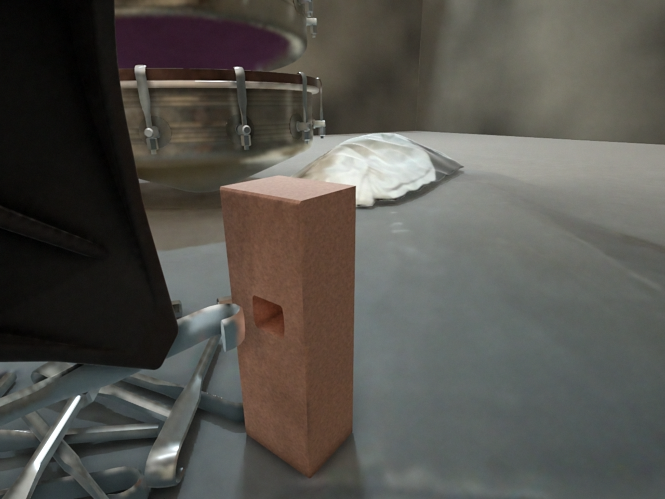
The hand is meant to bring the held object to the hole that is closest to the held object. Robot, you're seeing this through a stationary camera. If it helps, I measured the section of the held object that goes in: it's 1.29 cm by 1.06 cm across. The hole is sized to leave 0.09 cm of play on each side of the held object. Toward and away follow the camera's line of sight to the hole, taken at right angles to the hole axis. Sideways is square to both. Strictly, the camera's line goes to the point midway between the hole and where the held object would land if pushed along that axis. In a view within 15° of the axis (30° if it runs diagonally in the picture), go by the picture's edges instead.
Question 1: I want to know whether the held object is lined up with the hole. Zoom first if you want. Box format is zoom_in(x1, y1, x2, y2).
zoom_in(60, 209, 350, 499)
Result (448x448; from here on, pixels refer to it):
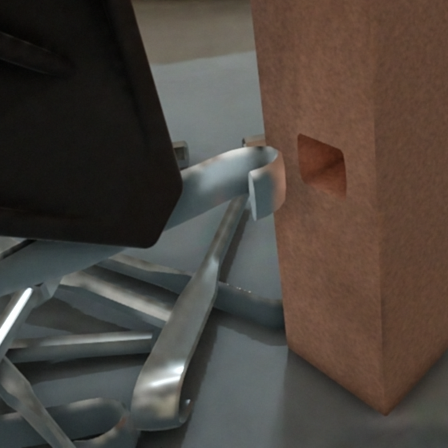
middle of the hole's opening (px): [321, 166]
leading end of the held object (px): [280, 170]
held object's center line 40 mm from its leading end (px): [69, 263]
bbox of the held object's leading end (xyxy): [268, 144, 291, 195]
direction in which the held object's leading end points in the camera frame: [0.66, -0.23, 0.72]
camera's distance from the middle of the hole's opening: 13.2 cm
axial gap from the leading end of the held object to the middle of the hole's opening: 9.3 mm
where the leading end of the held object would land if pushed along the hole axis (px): [313, 152]
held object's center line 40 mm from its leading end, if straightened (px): [78, 276]
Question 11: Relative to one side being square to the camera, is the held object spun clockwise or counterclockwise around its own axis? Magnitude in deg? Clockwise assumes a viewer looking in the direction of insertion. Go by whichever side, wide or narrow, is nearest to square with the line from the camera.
clockwise, 32°
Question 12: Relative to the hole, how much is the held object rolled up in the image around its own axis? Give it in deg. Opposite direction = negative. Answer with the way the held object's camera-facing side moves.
1
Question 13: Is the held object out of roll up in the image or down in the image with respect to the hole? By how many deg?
up, 1°
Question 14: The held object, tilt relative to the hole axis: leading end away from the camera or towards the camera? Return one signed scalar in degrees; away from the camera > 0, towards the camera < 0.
-2
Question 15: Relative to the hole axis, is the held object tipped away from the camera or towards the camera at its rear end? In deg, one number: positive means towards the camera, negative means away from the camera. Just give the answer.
-2
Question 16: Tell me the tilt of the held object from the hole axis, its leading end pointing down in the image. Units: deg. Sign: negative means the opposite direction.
4
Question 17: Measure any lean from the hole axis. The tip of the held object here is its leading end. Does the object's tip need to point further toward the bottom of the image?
No
